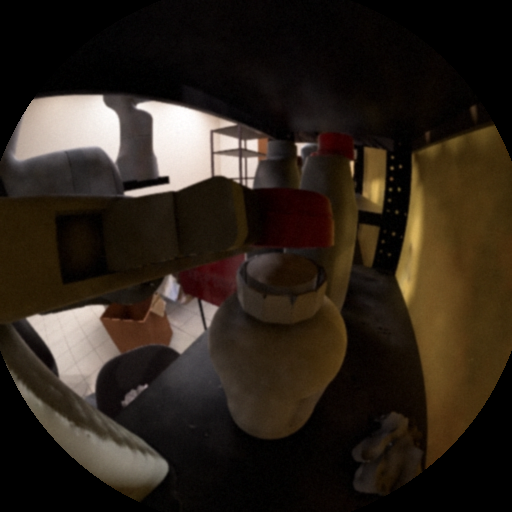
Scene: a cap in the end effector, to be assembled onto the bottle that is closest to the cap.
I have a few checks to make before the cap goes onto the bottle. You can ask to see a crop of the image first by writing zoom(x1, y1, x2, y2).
zoom(180, 160, 330, 310)
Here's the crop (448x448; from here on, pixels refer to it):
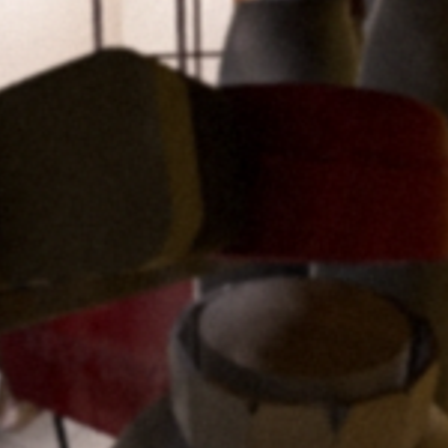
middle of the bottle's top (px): (305, 319)
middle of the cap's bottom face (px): (293, 246)
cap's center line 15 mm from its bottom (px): (296, 137)
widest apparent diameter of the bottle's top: 211 px
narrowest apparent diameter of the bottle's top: 98 px
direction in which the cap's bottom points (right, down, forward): [-0.02, 0.99, 0.15]
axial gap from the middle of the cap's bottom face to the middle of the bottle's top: 11.5 mm
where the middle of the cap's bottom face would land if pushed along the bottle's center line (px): (291, 320)
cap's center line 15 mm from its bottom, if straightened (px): (295, 137)

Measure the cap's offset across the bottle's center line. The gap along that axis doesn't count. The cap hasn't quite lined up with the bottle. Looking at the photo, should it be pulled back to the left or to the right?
It should be pulled back to the right.

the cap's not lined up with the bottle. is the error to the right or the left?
to the left

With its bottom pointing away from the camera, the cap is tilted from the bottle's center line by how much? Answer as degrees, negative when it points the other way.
-15

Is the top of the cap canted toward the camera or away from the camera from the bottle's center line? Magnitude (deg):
away, 15°

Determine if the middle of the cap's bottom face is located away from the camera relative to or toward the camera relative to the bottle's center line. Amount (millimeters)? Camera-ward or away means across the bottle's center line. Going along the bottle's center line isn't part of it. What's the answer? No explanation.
toward, 0.5 mm
